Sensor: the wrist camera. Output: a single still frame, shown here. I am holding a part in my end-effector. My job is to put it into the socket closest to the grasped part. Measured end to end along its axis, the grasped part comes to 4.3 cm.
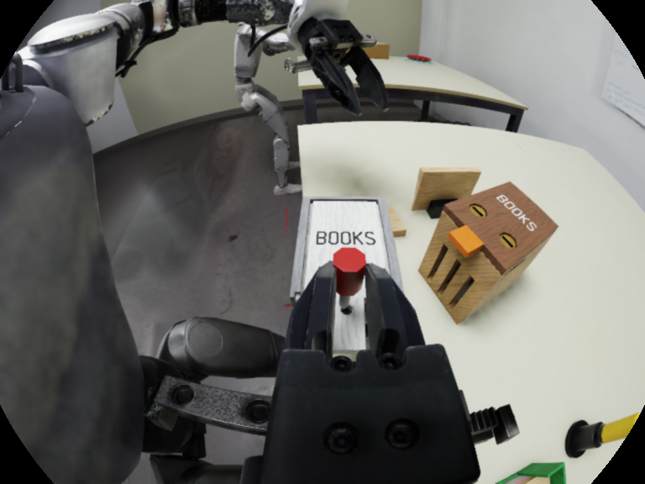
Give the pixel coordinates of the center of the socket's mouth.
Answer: (346, 308)
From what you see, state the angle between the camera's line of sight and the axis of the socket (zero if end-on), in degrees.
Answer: 26°
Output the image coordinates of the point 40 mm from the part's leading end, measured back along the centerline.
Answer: (349, 263)
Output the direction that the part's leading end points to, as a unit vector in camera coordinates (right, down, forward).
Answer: [0.00, 0.71, 0.71]
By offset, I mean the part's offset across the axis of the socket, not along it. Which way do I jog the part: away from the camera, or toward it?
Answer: away
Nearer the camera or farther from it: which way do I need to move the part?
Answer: Farther from it.
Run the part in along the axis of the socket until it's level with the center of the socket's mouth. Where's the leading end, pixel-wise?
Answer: (343, 311)
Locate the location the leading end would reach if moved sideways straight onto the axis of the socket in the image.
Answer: (347, 303)
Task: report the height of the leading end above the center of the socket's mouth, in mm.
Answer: 7.4 mm
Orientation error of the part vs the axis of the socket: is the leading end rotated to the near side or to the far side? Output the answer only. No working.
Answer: near side
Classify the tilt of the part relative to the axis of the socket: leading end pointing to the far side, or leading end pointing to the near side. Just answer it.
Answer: near side
